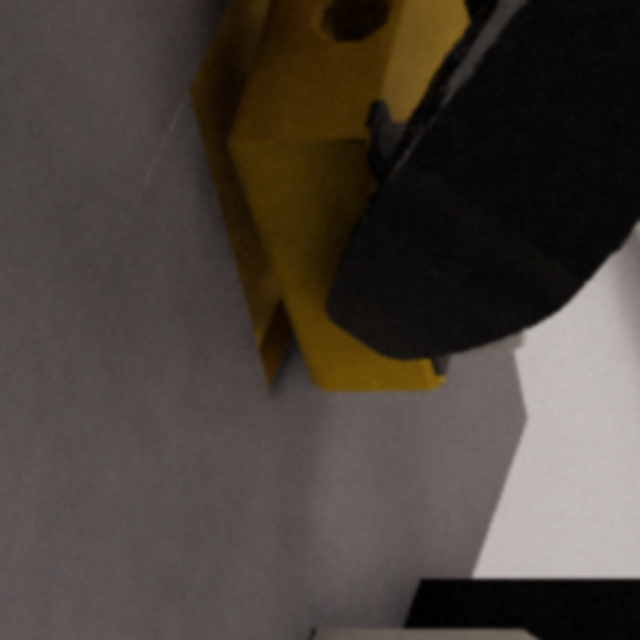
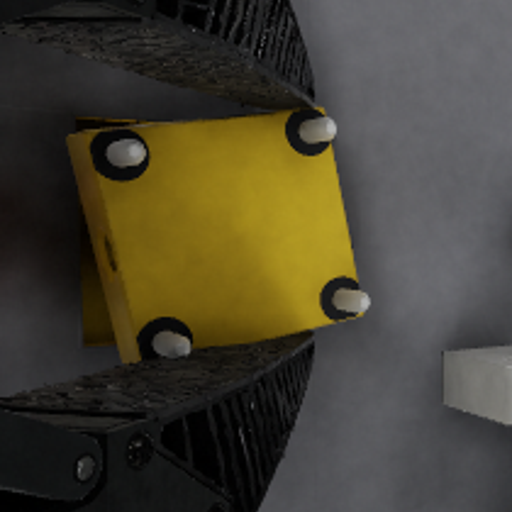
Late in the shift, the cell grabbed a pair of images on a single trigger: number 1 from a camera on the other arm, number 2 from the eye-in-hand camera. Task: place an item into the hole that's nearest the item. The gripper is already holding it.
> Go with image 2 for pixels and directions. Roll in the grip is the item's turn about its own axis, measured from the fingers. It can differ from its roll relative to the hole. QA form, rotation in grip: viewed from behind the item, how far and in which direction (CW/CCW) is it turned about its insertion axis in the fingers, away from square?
12.2° CCW
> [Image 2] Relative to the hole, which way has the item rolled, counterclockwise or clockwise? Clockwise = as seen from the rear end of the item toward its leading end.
counterclockwise
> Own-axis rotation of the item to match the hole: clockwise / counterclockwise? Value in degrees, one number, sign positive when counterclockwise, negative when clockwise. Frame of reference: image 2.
-10.6
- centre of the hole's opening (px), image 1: [279, 144]
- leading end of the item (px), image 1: [305, 146]
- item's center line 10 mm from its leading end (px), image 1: [375, 144]
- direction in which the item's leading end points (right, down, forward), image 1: [-0.95, -0.06, 0.29]
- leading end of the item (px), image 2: [211, 231]
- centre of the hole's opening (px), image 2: [203, 232]
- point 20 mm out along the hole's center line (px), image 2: [232, 234]
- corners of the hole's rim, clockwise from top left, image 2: [72, 112], [309, 130], [313, 333], [81, 350]
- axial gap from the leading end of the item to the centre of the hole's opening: 3.5 mm
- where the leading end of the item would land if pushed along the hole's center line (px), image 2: [206, 231]
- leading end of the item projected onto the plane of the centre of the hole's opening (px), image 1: [281, 147]
